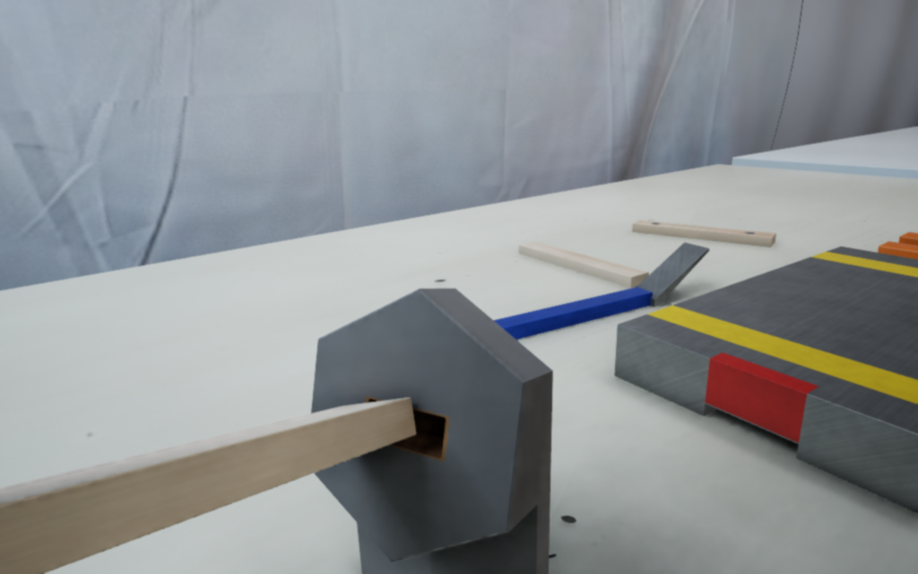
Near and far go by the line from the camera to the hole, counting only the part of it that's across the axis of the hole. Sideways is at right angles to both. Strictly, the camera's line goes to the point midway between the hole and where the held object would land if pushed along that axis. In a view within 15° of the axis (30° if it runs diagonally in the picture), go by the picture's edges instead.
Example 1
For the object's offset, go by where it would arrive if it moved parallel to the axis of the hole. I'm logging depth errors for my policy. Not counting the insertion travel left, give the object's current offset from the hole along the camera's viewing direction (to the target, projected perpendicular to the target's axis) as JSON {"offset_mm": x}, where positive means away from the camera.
{"offset_mm": 4}
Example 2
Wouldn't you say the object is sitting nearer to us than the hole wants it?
No
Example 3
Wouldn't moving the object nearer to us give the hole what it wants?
Yes
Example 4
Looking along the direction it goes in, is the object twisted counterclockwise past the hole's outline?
Yes.
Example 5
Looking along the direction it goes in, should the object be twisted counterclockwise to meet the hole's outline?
No.
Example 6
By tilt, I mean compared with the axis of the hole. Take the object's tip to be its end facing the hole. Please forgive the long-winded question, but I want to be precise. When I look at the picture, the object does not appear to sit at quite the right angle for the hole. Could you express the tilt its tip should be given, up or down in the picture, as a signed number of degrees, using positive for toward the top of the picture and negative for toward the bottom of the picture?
+2°
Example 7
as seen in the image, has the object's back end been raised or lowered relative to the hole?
it's been raised.
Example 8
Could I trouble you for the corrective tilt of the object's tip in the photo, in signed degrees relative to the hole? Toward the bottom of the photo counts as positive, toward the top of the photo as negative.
-2°
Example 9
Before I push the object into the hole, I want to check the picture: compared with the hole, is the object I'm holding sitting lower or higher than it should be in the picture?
higher
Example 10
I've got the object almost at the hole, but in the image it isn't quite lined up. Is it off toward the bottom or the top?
top
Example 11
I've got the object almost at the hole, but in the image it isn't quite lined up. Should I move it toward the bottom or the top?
bottom
